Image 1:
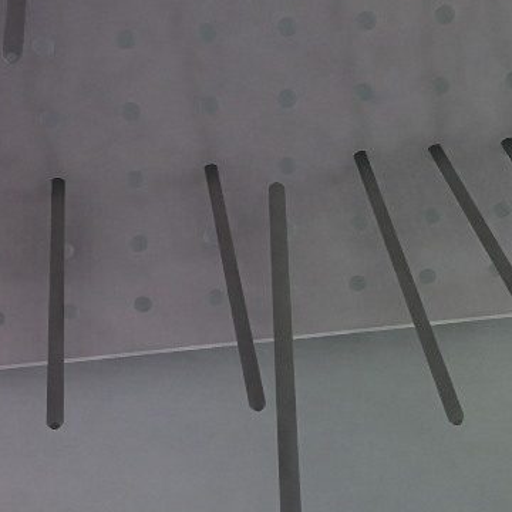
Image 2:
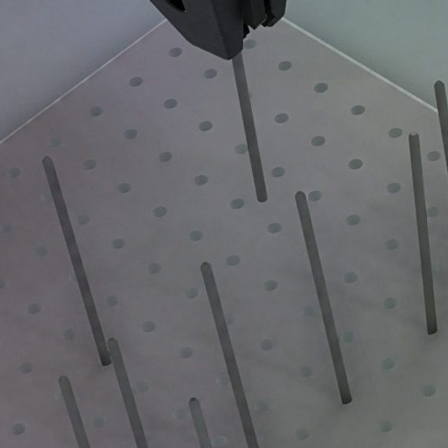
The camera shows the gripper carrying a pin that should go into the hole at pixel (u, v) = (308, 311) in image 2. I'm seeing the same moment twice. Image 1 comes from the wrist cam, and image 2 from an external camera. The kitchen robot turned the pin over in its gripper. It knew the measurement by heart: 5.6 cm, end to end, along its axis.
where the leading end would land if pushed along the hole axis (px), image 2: (296, 340)
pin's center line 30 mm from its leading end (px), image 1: (287, 426)
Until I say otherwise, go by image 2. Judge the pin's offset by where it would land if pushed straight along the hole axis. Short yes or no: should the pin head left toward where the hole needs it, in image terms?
No
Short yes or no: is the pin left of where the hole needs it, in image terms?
Yes
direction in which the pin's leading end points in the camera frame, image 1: [-0.02, -0.68, 0.74]
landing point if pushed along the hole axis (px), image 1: (239, 54)
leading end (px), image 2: (262, 200)
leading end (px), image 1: (276, 185)
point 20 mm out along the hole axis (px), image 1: (314, 97)
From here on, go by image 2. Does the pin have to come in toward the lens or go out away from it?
out
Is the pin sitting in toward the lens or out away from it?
in
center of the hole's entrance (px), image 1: (287, 26)
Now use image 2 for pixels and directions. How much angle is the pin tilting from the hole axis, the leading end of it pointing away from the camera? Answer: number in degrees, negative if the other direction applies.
14.3
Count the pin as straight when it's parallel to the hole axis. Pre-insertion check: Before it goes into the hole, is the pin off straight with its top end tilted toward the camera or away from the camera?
Its top end is tilted 14.3° toward the camera.
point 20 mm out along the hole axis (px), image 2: (289, 226)
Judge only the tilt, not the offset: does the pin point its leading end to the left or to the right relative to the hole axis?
left
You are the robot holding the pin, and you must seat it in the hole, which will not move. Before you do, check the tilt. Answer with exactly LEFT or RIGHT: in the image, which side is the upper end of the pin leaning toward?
RIGHT
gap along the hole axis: 33 mm
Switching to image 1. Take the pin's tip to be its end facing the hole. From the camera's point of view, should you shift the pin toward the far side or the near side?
The near side
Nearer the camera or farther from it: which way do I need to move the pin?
Nearer the camera.
